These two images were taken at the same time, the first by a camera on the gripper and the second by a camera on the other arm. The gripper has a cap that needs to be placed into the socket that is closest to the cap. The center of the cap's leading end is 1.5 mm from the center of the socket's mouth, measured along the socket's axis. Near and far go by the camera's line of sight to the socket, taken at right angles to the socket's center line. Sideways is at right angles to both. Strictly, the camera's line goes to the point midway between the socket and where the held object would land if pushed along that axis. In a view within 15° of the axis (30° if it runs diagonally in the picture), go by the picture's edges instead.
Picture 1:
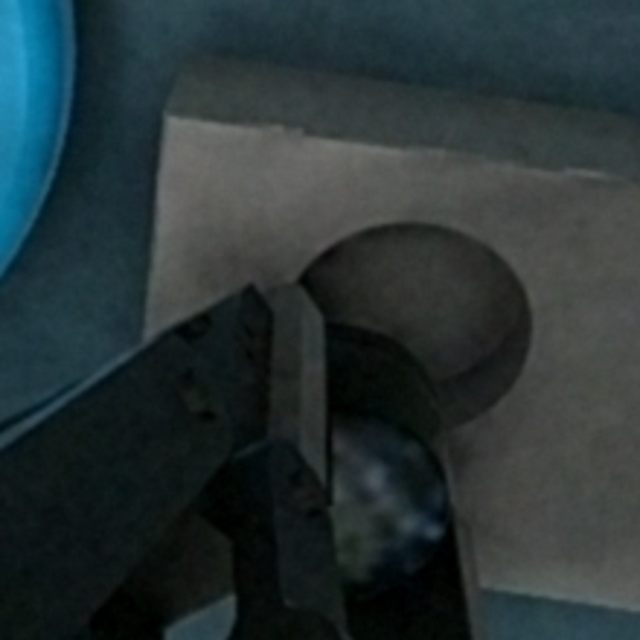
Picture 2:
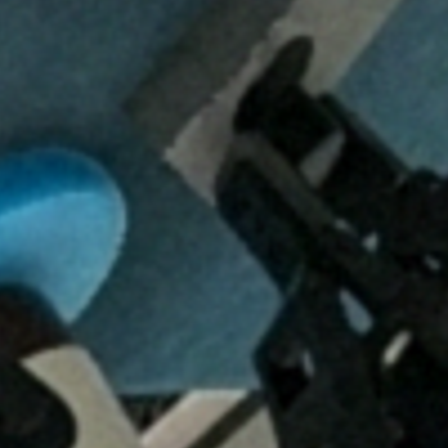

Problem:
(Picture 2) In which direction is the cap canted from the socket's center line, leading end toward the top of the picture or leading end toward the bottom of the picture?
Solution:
Down
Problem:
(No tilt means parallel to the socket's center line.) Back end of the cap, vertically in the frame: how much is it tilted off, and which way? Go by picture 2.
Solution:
2°, up
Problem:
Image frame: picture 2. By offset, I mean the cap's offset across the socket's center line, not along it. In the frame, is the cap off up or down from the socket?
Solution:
down
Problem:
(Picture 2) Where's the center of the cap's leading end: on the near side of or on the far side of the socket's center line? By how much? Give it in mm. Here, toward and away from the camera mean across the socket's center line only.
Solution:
Far side, 13 mm
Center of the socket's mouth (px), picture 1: x=404, y=333
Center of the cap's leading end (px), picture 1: x=327, y=415
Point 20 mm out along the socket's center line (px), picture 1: x=403, y=428
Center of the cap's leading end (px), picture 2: x=266, y=128
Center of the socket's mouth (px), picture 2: x=273, y=87
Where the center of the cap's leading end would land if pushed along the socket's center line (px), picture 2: x=263, y=124
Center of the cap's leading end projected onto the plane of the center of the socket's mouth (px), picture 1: x=328, y=409
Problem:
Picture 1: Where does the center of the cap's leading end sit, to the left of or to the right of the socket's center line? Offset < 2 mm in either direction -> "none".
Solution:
Left
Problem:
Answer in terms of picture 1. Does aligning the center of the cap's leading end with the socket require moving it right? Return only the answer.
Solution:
Yes
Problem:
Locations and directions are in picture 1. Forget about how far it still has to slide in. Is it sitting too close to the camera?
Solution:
No
